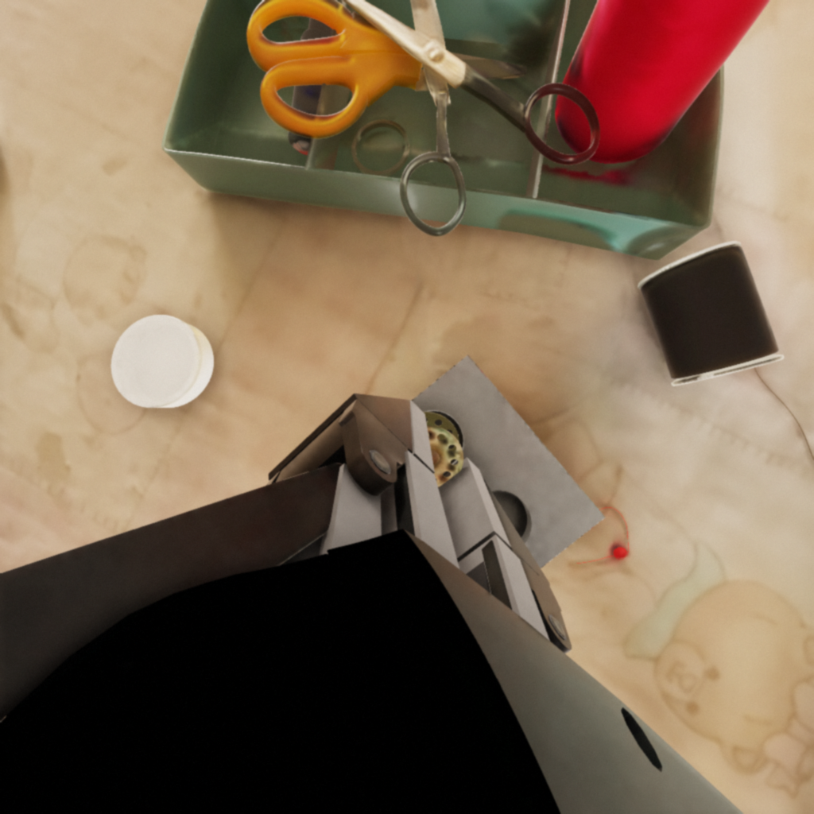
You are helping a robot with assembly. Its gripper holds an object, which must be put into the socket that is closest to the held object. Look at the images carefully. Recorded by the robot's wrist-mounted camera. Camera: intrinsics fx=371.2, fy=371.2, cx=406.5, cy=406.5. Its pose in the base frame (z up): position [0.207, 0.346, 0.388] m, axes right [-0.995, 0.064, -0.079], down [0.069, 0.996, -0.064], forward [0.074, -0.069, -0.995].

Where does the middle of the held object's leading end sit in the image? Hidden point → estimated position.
[427, 441]

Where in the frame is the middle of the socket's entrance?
[434, 440]

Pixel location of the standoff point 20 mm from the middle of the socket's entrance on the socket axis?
[433, 441]

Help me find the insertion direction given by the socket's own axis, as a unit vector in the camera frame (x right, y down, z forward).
[0.08, 0.06, 0.99]

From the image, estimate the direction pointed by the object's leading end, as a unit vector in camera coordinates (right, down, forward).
[0.05, -0.36, 0.93]

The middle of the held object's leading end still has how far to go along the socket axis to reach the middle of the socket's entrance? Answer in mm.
Unclear when looking along the axis: about 14 to 29 mm. A look from the side would help.

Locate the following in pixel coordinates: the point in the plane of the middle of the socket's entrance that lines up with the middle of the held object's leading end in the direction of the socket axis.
[428, 439]

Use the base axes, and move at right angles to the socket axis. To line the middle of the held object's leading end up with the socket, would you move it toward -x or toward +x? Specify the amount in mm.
2.0 mm -x

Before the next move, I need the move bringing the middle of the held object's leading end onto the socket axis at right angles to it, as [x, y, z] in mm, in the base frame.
[-2.0, 0.3, 0.0]

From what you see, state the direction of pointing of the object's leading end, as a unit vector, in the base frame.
[-0.01, -0.42, -0.91]
